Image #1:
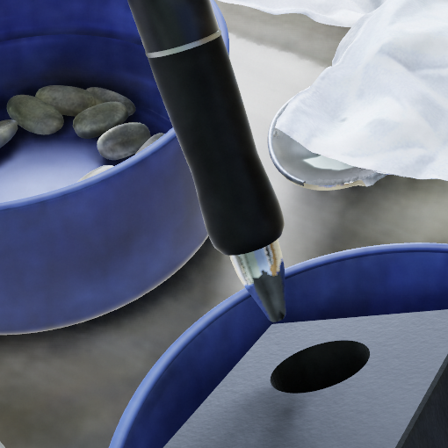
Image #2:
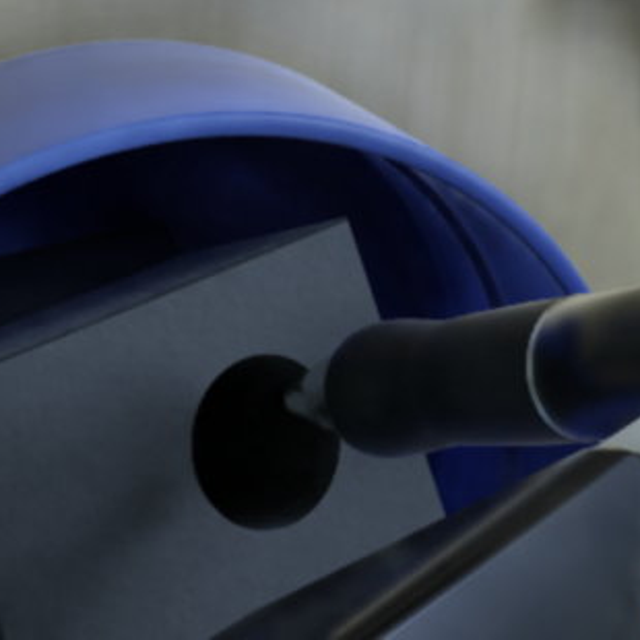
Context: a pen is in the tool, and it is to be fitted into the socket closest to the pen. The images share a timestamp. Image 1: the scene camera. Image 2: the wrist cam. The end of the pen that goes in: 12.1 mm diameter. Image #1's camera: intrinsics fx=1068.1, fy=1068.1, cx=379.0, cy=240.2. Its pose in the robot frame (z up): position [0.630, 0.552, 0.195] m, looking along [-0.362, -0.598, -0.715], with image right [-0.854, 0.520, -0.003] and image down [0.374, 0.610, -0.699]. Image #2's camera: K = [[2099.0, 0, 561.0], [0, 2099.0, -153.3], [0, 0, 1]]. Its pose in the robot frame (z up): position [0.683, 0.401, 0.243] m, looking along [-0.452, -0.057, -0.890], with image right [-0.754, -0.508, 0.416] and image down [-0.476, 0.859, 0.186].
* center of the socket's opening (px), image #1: (319, 365)
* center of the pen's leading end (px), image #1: (277, 318)
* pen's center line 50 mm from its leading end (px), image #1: (175, 19)
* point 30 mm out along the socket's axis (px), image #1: (267, 198)
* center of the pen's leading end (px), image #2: (295, 399)
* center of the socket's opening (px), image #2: (267, 441)
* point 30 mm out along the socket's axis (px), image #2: (436, 427)
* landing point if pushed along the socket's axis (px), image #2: (245, 404)
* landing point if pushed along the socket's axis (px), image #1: (294, 370)

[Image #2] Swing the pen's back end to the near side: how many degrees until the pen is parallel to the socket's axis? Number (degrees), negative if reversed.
-1

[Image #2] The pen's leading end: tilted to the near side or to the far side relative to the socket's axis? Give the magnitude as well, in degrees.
far side, 1°

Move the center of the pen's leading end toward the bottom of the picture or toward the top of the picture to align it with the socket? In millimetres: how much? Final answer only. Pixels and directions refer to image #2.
down, 4 mm

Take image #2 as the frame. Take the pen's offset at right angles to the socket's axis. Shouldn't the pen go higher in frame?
No

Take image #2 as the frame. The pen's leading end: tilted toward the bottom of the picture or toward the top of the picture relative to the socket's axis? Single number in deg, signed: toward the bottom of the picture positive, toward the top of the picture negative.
0

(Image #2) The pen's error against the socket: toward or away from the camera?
Toward

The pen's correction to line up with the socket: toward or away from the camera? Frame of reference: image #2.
Away

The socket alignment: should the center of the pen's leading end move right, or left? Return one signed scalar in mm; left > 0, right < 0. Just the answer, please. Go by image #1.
-4

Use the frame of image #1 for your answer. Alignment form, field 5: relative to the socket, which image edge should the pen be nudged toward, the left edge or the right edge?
Right edge
